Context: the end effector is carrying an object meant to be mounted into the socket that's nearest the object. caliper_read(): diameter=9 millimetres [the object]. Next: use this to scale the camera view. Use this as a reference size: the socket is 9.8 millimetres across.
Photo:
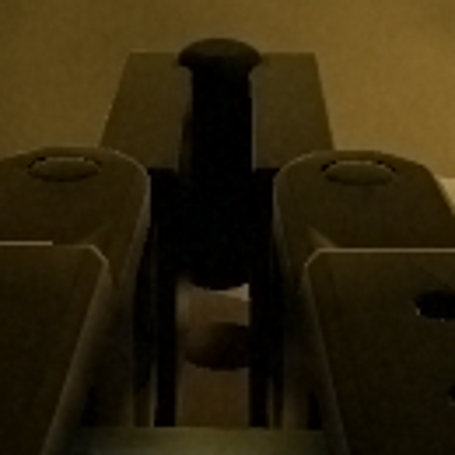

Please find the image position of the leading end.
(217, 276)
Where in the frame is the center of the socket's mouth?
(223, 345)
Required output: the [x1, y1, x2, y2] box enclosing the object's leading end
[174, 256, 261, 297]
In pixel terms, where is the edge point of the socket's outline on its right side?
(269, 345)
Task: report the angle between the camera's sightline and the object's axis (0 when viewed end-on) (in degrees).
62.2 degrees
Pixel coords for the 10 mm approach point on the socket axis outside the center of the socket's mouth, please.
(223, 259)
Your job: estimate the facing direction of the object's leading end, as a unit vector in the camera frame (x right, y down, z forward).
[-0.01, 0.97, 0.25]
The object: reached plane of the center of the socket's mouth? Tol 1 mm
no
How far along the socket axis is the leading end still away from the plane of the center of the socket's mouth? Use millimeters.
10 mm
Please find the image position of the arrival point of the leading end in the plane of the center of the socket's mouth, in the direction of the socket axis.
(217, 362)
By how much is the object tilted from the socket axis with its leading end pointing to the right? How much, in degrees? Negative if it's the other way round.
-0.4
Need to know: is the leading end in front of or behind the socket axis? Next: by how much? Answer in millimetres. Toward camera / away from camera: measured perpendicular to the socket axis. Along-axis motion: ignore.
in front, 3 mm
